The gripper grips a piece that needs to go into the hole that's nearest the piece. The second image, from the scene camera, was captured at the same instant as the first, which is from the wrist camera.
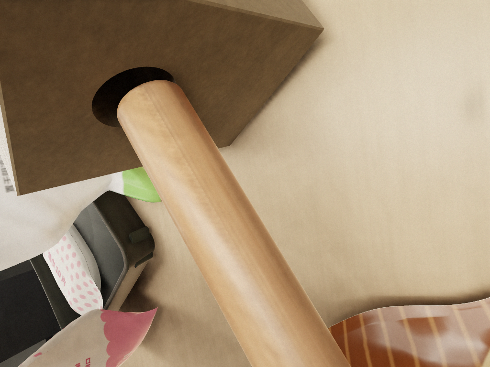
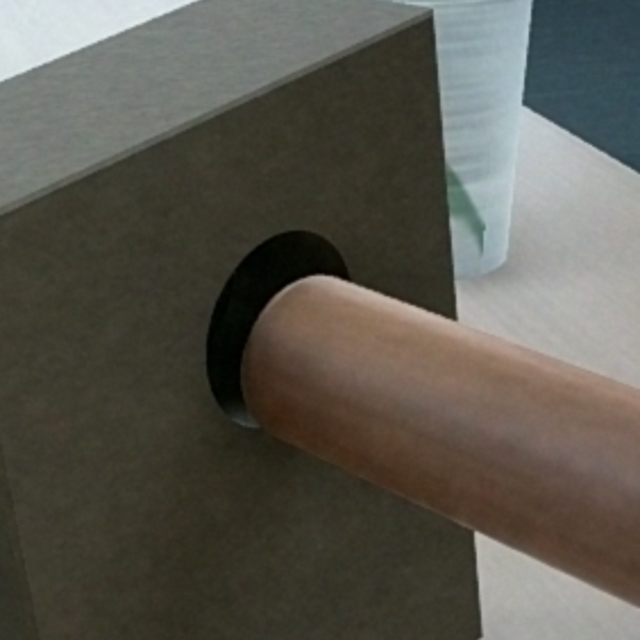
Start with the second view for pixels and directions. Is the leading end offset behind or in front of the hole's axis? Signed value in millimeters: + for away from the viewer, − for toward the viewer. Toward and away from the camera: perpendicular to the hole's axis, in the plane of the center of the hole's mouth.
2.7
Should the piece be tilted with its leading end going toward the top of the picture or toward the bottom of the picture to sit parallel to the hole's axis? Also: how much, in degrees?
1 deg down
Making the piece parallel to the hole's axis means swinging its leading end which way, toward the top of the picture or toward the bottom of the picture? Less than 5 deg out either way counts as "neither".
neither
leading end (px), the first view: (149, 102)
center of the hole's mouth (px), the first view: (137, 100)
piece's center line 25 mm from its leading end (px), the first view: (182, 159)
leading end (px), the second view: (296, 352)
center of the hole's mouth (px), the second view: (281, 329)
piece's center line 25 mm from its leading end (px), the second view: (425, 407)
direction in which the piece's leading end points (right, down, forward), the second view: [-0.61, -0.24, 0.75]
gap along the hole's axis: 1.9 mm
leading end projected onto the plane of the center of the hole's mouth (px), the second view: (287, 349)
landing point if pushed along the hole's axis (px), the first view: (147, 98)
